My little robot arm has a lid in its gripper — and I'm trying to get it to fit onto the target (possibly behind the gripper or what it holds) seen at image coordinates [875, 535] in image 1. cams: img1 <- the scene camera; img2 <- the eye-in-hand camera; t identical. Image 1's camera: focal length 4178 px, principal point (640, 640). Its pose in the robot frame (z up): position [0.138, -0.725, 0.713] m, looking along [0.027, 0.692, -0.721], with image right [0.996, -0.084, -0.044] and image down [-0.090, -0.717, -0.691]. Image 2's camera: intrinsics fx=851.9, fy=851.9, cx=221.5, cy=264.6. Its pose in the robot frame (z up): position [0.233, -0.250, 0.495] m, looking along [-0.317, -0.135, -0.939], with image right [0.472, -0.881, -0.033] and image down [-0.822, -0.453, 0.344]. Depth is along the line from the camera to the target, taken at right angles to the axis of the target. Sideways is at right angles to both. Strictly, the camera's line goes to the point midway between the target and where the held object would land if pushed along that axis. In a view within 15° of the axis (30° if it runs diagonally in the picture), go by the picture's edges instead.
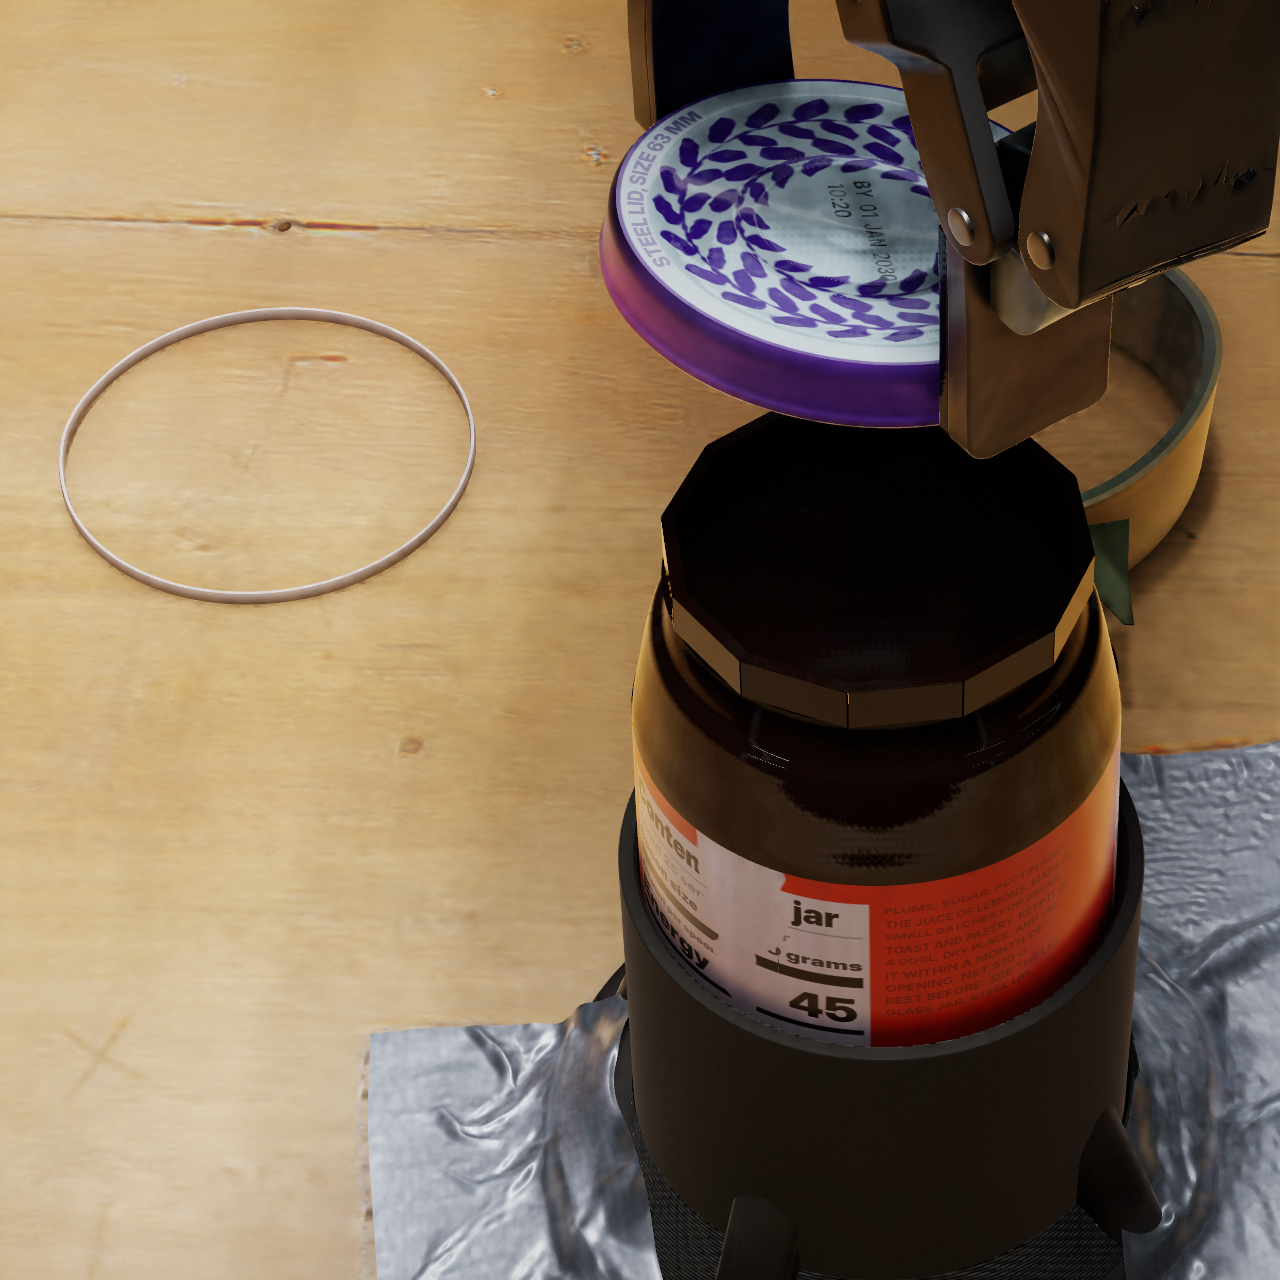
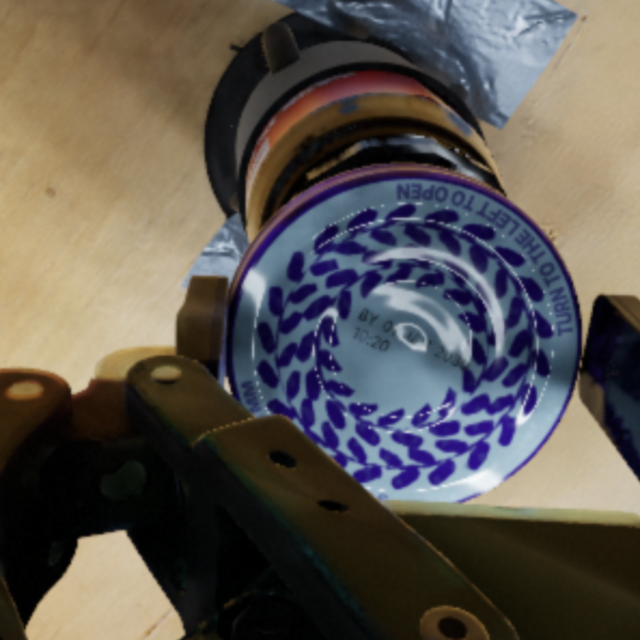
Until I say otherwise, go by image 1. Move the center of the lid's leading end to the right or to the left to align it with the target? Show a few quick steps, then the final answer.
Leading end at (847, 272), target at (875, 535)
Gap along the axis ≈ 42.5 mm
Pushed straight on, it lands at (850, 501)
Its miss has a component of 25.2 px to the left
Scale that way ≈ 7.17 px/mm
Offset = 25.2 / 7.17 = 3.5 mm
=> Right
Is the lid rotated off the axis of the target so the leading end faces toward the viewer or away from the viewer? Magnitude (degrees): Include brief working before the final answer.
Leading end at (847, 272)
10 mm back along its center line: (857, 211)
If it were straight, that would be at (847, 215)
The difference has a component of 4.3 px away from the viewer
At about 4.97 px/mm, that's 4.3 / 4.97 = 0.9 mm
Its tail end leans asin(0.9 / 10) = 5° that way, so its leading end points toward the viewer
=> 5 degrees toward
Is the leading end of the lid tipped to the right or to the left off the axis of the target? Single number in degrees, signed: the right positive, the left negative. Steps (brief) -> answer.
Leading end at (847, 272)
10 mm back along its center line: (857, 211)
If it were straight, that would be at (847, 215)
The difference has a component of 10.7 px to the right
At about 7.63 px/mm, that's 10.7 / 7.63 = 1.4 mm
Its tail end leans asin(1.4 / 10) = 8° that way, so its leading end points to the left
=> -8
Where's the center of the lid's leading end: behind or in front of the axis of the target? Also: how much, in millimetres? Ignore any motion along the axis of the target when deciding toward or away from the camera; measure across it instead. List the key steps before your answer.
Image 1: leading end at (847, 272), target at (875, 535)
Image 2: leading end at (395, 336), target at (398, 266)
Let g be the gap along the axis, d the offset away from image 1's camera, and s the offset to the right in image 1
s ≈ -3.5 mm
In image 1 it looks 34.9 mm out along the axis: 0.71 g + 0.7 d = 34.9
In image 2 it looks 12.1 mm out along the axis: 0.38 g - 0.82 d - 0.44 s = 12.1
Solving: g = 42.5 mm, d = 6.8 mm
=> 6.8 mm behind
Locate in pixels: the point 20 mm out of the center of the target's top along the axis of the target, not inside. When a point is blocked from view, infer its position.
(875, 430)
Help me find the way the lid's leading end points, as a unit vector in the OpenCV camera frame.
[-0.10, 0.75, 0.66]
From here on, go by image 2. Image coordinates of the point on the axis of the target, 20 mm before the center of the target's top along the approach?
(413, 297)
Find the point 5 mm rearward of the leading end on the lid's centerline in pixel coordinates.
(399, 344)
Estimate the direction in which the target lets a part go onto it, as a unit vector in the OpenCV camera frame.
[0.03, -0.34, 0.94]
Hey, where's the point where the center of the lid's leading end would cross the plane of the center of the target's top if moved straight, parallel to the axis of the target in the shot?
(366, 261)
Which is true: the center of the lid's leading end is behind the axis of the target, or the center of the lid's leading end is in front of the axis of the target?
In front
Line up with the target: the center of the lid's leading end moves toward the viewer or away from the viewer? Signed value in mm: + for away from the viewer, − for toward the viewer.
4.1
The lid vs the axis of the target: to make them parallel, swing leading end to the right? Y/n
Yes
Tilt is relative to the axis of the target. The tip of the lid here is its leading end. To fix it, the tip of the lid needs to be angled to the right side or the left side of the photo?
It needs to be angled to the right side.
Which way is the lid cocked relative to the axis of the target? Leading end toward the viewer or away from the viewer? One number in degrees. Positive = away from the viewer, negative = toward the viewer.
8
